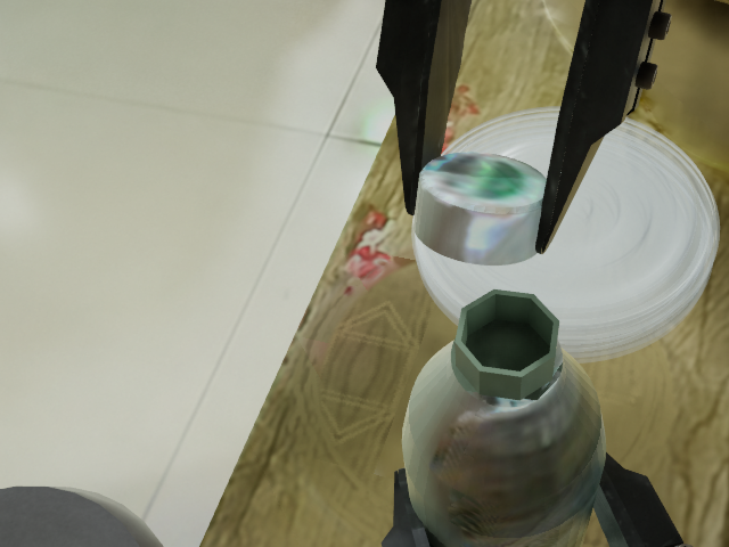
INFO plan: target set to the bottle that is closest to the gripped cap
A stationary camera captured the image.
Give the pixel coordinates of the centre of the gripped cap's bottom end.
(477, 234)
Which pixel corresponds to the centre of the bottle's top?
(507, 331)
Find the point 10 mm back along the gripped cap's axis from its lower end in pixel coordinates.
(483, 195)
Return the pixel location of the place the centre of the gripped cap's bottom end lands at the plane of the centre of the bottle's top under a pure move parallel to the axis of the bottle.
(477, 281)
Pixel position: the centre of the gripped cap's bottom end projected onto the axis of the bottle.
(509, 285)
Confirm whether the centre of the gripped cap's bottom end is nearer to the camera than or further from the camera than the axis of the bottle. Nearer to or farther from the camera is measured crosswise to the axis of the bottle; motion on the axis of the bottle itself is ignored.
Further
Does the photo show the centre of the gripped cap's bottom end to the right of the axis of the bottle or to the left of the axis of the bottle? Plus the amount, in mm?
Left, 7 mm
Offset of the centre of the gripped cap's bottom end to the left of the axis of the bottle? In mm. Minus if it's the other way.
+7
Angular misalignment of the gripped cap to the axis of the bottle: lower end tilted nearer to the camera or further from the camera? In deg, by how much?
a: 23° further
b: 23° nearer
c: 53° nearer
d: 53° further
b
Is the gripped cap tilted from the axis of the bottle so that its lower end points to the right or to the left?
Left
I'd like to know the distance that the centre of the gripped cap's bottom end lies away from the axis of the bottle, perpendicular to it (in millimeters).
16 mm
